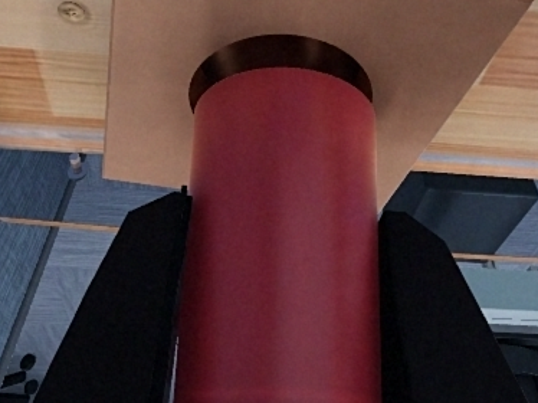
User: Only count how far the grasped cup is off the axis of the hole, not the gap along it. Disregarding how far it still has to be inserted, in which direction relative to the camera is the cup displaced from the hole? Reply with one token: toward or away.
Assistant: away

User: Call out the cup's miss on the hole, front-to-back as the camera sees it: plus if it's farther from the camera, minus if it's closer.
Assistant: +3.8 mm

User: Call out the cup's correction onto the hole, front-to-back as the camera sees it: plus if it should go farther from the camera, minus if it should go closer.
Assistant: -3.8 mm

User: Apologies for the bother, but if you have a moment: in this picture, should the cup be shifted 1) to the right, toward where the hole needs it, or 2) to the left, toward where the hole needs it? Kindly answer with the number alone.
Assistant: 2

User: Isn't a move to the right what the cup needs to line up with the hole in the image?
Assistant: No

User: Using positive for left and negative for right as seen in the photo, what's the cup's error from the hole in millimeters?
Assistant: -1.0 mm

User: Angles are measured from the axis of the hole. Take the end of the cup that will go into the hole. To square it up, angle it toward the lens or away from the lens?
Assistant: Away from the lens

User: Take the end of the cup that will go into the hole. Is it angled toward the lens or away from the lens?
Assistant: Toward the lens

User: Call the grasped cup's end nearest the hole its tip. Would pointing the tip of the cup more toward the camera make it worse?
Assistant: Yes
